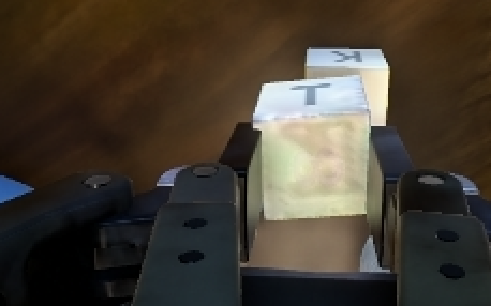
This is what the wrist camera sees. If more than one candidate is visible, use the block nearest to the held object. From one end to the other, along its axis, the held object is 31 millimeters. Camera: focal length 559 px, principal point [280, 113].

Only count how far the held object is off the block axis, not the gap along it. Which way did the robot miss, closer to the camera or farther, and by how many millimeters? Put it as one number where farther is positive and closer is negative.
-4.2 mm
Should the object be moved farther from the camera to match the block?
Yes
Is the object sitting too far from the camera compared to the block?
No
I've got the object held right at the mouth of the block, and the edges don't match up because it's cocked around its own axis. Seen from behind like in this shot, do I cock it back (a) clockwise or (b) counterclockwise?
a
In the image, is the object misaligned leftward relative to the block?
Yes
